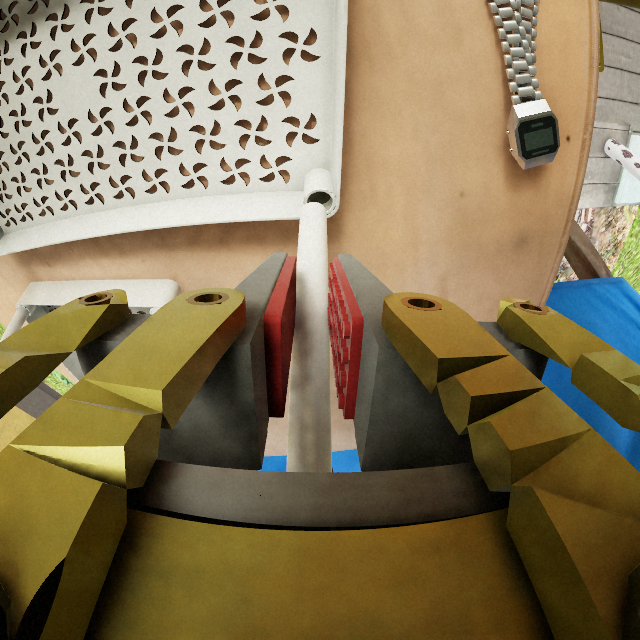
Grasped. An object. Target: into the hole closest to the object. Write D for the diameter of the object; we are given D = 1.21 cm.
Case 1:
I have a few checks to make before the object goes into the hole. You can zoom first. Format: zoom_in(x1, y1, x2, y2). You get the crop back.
zoom_in(260, 170, 360, 270)
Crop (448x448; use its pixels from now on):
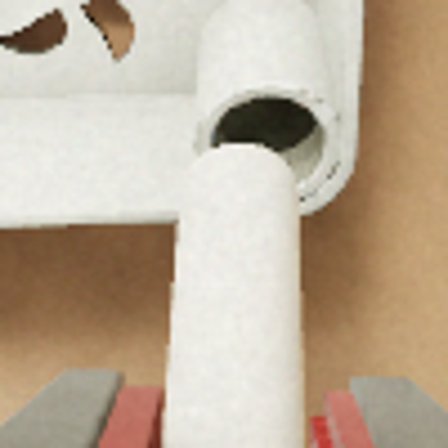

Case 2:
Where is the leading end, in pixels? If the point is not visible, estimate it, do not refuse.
[239, 189]

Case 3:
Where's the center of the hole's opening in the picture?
[268, 147]

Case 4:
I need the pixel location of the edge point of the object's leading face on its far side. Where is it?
[241, 235]

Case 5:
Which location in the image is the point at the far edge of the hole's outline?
[269, 194]

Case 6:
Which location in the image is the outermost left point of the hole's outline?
[211, 149]

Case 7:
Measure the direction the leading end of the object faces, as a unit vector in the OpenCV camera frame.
[0.00, -0.81, 0.59]

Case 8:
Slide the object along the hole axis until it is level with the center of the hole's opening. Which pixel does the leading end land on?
[238, 149]

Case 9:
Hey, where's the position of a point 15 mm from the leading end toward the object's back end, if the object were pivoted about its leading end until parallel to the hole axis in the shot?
[240, 271]

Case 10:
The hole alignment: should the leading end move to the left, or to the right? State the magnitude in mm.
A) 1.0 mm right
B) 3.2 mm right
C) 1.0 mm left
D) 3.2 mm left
B

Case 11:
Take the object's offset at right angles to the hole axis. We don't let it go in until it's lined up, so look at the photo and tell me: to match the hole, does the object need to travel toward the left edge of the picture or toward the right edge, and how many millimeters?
Toward the right edge, 3.2 mm

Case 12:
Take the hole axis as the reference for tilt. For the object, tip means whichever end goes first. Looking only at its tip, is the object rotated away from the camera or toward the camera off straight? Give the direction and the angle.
Toward the camera, 3°

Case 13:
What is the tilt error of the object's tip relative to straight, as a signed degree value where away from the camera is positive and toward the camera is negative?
-3°

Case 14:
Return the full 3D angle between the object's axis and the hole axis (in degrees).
3

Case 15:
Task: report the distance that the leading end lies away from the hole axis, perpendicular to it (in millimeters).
3.3
